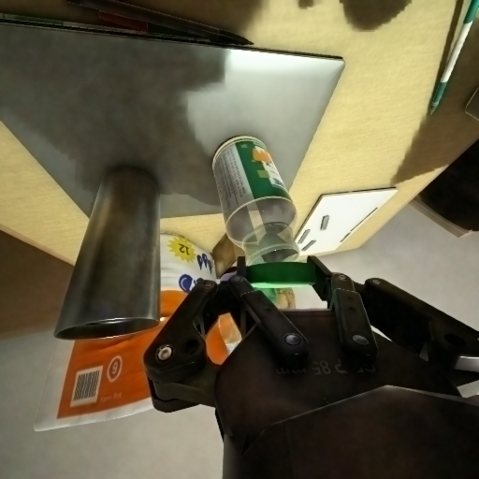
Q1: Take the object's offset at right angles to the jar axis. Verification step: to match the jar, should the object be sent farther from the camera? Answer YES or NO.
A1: YES
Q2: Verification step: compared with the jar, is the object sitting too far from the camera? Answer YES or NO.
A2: NO
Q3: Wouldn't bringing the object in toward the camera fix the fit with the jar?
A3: No
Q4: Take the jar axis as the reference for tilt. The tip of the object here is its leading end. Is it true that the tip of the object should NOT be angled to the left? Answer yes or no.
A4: no
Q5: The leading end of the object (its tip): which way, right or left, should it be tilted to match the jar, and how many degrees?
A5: Left, 14.5°
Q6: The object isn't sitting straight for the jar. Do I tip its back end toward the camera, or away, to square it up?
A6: Toward
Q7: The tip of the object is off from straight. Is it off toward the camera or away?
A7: toward
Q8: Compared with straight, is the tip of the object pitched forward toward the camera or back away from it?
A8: The tip is pitched forward toward the camera.
